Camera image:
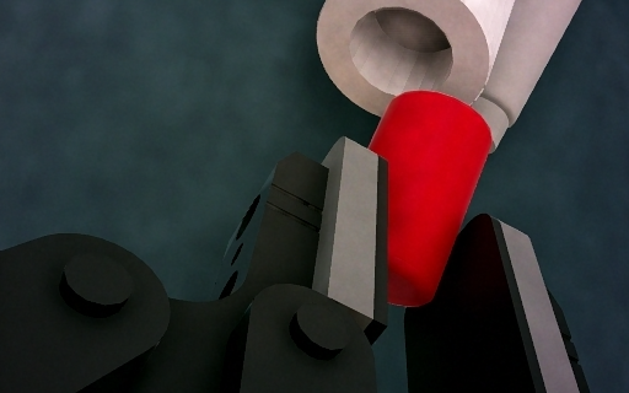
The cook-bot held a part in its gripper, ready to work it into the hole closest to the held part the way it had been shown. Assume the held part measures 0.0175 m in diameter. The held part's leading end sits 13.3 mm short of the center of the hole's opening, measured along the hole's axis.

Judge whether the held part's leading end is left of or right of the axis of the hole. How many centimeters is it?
Right, 1.06 cm
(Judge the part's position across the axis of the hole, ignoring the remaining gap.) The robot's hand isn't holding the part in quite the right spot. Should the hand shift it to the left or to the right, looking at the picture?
It should shift it to the left.
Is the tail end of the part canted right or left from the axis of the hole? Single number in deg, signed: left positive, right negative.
0.5
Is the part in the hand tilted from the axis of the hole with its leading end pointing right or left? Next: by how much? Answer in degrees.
Right, 0.5°
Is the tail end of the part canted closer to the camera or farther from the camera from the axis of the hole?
Farther
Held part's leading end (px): (440, 121)
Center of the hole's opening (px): (400, 54)
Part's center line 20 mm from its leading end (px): (396, 228)
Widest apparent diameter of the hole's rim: 106 px
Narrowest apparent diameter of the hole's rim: 86 px
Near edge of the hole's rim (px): (416, 11)
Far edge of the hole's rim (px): (385, 92)
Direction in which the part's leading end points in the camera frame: [0.40, -0.83, 0.39]
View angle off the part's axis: 58.1°
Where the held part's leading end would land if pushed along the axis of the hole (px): (459, 73)
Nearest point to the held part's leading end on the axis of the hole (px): (377, 100)
